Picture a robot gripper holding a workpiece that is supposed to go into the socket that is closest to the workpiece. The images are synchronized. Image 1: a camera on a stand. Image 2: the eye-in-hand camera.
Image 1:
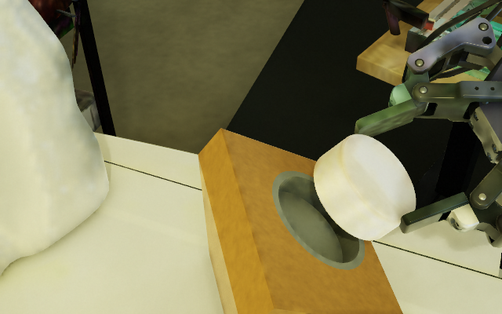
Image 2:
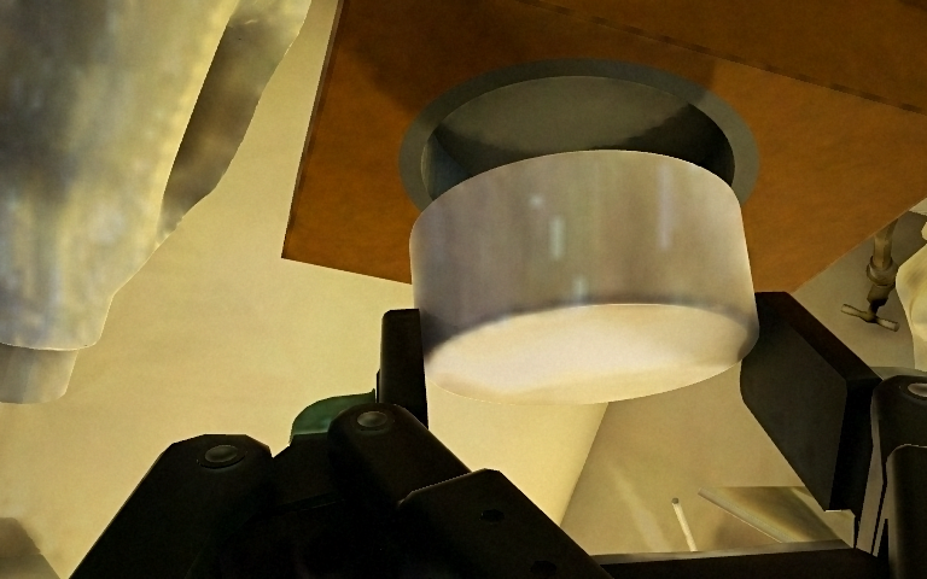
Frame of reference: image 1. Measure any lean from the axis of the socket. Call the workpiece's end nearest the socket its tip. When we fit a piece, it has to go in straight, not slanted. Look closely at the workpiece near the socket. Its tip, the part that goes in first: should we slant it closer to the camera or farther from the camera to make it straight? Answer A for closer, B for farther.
A
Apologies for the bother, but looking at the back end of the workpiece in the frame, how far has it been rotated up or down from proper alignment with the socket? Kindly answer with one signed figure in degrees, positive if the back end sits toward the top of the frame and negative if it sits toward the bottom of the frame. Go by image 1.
-5°
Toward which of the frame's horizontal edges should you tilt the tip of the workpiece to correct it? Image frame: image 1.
Toward the bottom edge
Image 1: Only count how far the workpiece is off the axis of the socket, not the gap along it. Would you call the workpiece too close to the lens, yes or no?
No
